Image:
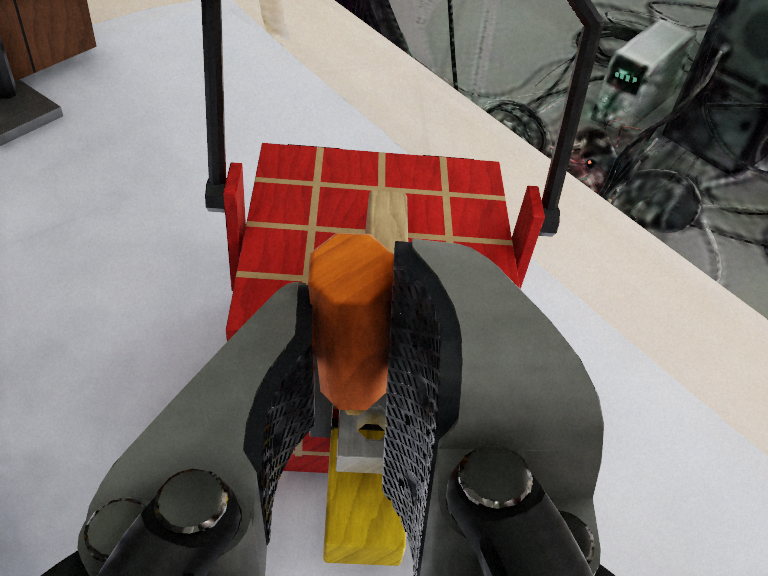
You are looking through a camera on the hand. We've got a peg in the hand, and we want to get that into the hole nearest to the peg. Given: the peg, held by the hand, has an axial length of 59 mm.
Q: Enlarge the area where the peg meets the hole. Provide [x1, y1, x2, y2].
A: [220, 260, 460, 500]
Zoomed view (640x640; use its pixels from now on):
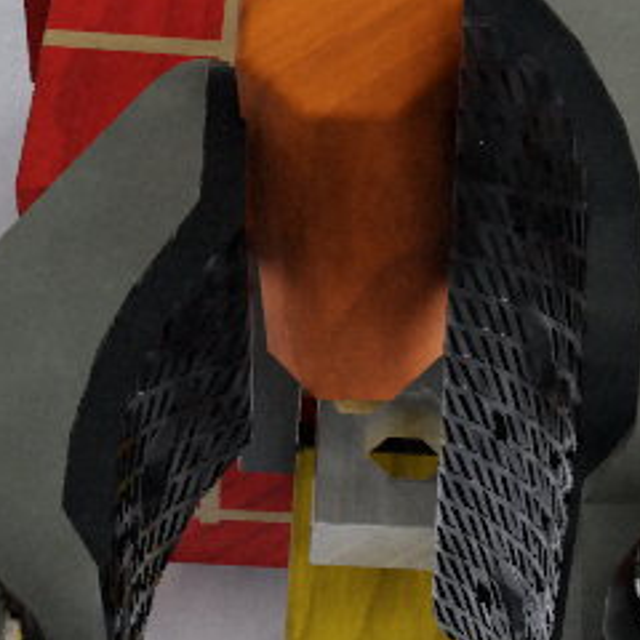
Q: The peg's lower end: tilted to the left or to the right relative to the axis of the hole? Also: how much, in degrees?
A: right, 2 deg
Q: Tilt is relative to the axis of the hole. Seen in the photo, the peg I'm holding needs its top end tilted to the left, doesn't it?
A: No
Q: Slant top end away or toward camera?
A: away
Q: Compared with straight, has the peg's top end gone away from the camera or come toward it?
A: Toward
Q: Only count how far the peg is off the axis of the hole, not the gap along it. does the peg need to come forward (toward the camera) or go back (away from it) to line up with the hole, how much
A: back, 3 mm
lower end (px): (357, 396)
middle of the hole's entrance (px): (410, 435)
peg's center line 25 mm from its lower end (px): (355, 268)
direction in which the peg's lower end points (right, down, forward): [-0.03, 0.51, 0.86]
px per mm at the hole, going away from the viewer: 9.9
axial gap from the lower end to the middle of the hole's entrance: 9 mm
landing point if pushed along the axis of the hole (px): (351, 454)
